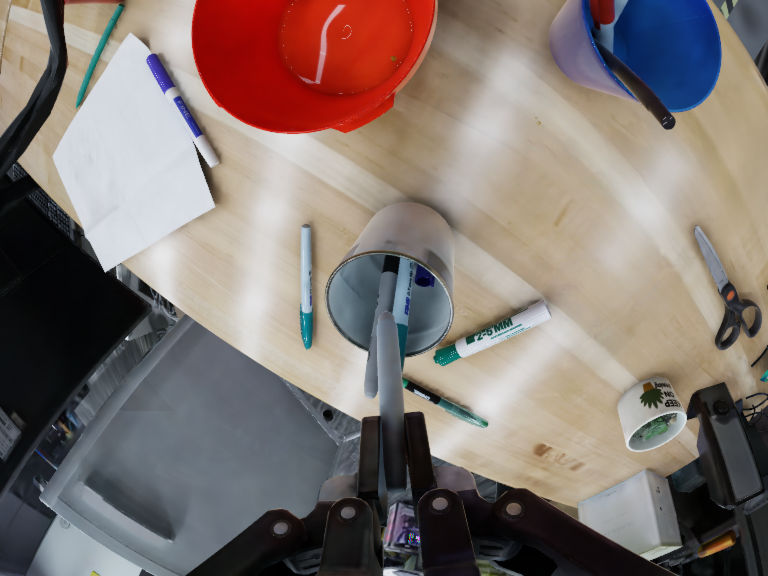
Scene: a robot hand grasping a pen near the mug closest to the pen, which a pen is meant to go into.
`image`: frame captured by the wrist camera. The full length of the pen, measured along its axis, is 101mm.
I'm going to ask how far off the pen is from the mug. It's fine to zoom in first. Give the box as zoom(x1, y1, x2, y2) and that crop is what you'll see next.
zoom(270, 130, 530, 390)
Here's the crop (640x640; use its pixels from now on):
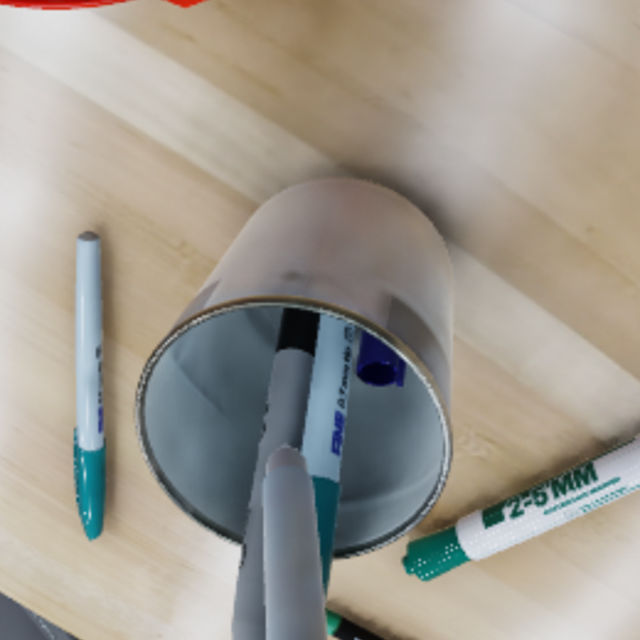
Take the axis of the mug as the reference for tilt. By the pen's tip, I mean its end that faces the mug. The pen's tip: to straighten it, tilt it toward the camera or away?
Toward, by 5°.
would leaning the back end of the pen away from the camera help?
yes
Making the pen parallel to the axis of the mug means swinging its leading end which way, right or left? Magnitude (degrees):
12° right
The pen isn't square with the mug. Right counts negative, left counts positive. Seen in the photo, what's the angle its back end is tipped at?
-12°
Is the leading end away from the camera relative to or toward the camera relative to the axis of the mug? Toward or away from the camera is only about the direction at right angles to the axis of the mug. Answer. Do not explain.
Toward
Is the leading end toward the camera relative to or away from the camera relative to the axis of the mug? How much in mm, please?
5.0 mm toward
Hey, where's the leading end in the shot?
(285, 443)
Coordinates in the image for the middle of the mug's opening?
(288, 446)
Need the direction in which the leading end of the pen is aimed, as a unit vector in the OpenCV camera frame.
[-0.03, -0.52, 0.85]
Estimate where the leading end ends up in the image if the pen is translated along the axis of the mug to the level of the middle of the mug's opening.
(290, 428)
